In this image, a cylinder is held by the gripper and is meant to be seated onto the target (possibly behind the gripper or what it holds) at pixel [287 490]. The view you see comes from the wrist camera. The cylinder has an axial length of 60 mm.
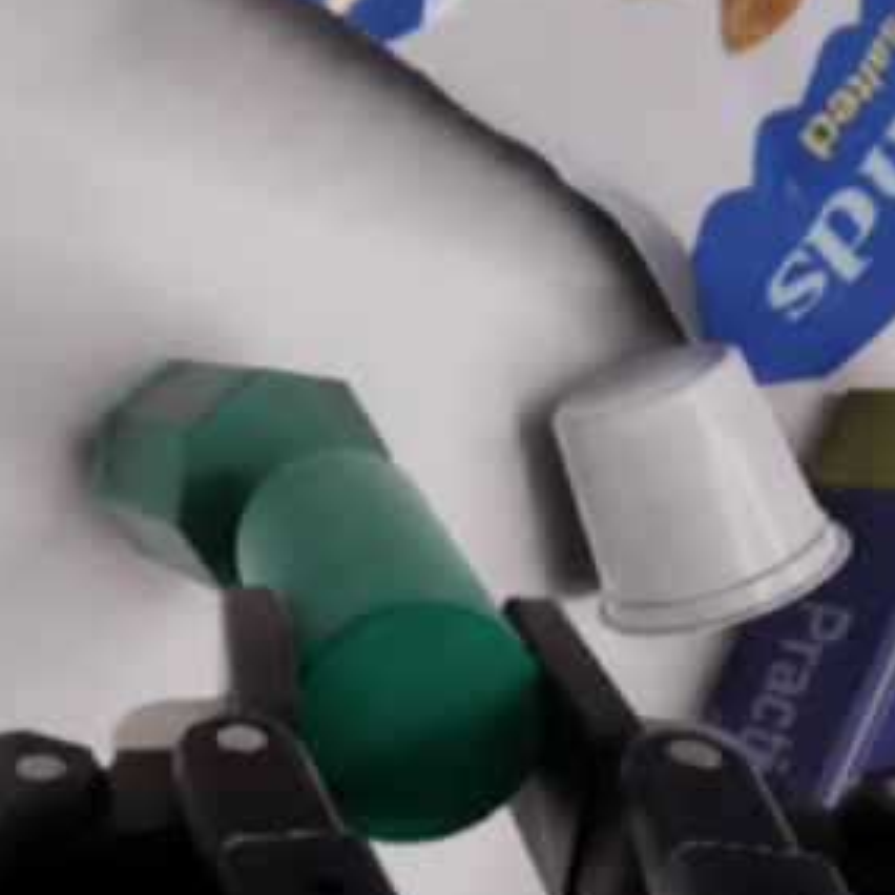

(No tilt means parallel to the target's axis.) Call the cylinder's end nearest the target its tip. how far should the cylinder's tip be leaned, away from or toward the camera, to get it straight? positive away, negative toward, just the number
-19°
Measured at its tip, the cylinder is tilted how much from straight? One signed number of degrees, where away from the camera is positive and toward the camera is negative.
+19°
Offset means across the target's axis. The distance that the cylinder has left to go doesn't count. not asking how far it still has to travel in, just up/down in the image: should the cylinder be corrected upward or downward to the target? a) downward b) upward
b
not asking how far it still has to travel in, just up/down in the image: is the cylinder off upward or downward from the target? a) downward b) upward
a
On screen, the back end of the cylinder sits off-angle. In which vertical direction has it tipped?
Down
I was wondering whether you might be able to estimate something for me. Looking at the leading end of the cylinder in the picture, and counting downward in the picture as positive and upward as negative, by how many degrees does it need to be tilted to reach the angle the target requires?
+14°
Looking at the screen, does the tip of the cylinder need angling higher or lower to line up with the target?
Lower
